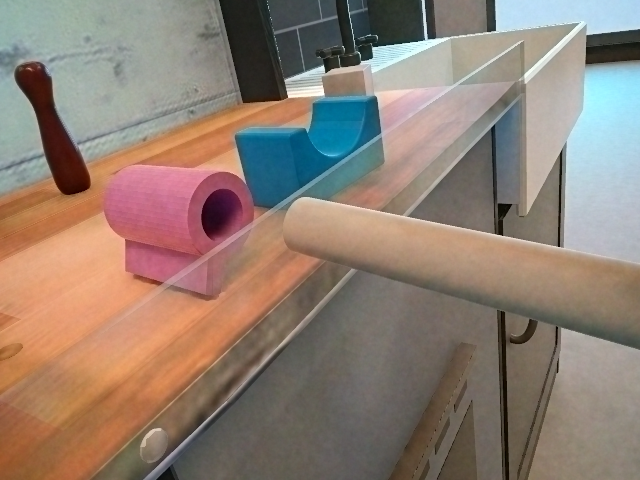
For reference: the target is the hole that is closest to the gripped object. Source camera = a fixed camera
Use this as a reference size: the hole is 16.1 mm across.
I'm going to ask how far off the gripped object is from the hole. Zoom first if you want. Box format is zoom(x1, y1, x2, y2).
zoom(130, 60, 520, 450)
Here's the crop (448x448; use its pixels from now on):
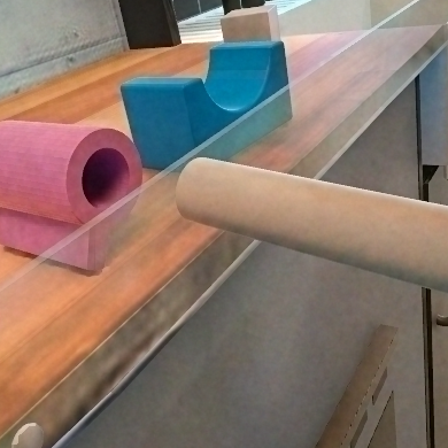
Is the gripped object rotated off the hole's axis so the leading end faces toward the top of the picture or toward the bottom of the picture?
up
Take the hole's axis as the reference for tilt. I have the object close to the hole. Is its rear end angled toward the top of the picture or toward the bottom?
Bottom
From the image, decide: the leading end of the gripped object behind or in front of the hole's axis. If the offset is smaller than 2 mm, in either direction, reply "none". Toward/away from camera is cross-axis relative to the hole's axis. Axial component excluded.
behind
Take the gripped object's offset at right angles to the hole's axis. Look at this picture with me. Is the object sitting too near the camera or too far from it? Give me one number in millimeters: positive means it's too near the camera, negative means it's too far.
-2.5 mm
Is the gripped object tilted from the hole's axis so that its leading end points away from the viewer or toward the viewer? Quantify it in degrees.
1° toward
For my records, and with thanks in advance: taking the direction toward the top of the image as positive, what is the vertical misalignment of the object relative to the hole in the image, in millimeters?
+0.7 mm
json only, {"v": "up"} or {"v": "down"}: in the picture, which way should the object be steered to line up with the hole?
{"v": "down"}
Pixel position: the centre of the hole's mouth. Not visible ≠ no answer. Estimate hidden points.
[106, 178]
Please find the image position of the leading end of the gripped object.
[195, 189]
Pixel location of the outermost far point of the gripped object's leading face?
[214, 191]
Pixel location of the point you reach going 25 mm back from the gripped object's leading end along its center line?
[288, 211]
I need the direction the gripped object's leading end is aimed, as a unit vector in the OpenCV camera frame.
[-0.79, -0.20, 0.58]
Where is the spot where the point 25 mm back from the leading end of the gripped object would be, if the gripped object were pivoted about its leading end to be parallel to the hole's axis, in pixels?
[288, 202]
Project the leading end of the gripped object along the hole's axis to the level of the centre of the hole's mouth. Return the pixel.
[114, 177]
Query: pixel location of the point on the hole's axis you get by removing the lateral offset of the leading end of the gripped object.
[188, 190]
